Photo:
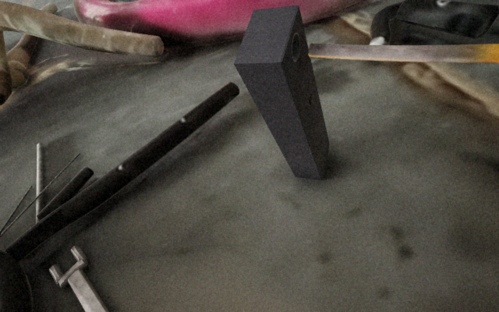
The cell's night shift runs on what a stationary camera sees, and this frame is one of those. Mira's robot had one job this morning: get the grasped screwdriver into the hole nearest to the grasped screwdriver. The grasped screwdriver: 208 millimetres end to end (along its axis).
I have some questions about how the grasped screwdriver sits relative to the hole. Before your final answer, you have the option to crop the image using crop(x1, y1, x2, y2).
crop(270, 0, 370, 100)
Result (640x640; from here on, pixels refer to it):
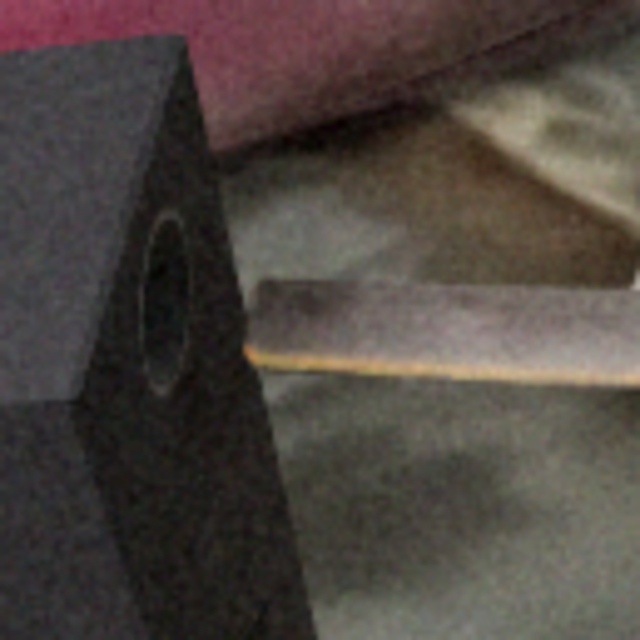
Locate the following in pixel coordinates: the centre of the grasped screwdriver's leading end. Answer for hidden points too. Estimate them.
[243, 323]
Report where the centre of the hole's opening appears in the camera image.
[166, 303]
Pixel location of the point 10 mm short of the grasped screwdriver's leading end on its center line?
[438, 333]
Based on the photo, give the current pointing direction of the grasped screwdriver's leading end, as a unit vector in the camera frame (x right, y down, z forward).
[-0.96, -0.13, 0.24]
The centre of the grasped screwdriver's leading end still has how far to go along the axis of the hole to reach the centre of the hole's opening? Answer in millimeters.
4 mm
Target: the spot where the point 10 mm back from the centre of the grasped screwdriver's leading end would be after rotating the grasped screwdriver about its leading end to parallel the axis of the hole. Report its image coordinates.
[437, 315]
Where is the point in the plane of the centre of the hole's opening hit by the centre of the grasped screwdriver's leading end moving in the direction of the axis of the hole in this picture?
[175, 326]
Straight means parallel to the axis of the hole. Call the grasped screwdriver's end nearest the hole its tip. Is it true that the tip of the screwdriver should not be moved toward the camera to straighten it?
Yes
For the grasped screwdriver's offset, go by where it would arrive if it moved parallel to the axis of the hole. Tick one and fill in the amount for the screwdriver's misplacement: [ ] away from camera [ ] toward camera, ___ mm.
Away from camera, 2 mm
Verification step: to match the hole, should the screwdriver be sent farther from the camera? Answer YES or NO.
NO
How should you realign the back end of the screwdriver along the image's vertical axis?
Tilt it up
